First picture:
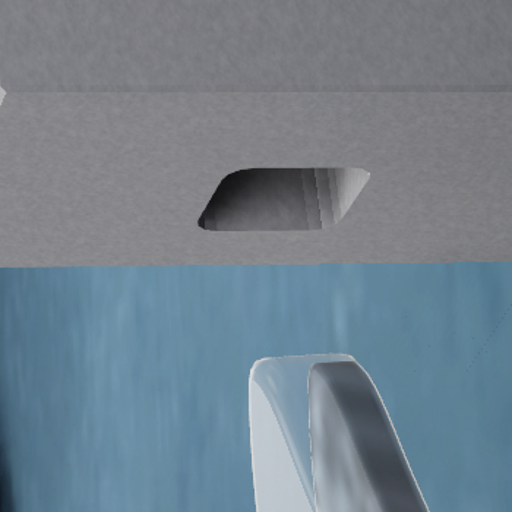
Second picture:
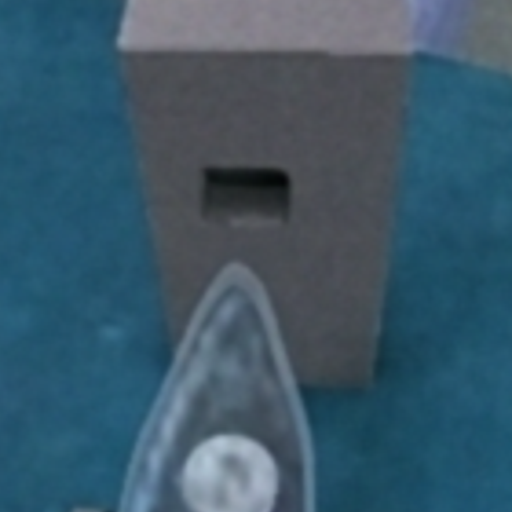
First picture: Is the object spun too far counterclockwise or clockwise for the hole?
Clockwise
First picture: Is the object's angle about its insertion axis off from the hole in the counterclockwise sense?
No.
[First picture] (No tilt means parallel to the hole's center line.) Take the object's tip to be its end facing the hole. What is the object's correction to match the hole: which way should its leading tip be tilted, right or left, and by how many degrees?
Right, 5 degrees
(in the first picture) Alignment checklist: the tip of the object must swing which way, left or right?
right
